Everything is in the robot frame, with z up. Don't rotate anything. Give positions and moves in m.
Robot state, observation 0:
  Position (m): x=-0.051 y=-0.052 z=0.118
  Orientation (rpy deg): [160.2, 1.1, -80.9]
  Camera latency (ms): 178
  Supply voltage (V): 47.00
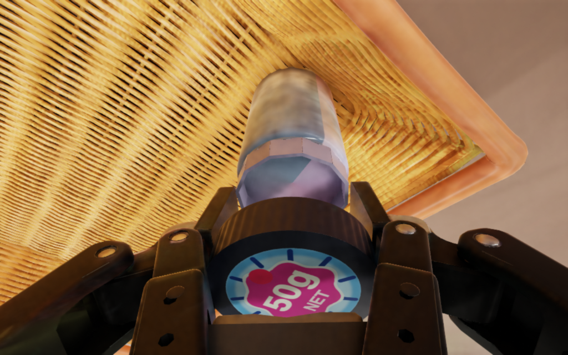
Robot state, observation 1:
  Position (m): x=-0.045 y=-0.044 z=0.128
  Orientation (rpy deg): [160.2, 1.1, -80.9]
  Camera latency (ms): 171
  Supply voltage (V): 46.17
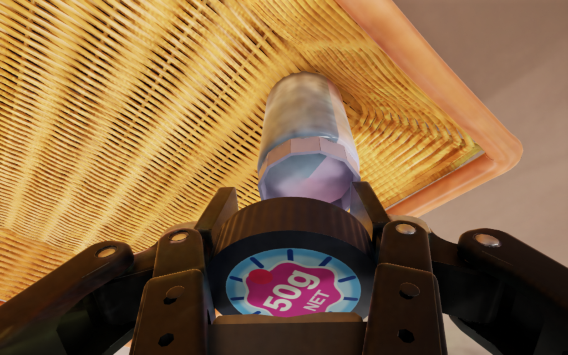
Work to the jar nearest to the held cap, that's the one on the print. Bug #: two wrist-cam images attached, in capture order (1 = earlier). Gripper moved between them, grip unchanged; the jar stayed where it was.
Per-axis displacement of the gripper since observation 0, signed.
x=0.006 y=0.008 z=0.010

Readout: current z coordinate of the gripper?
0.128 m
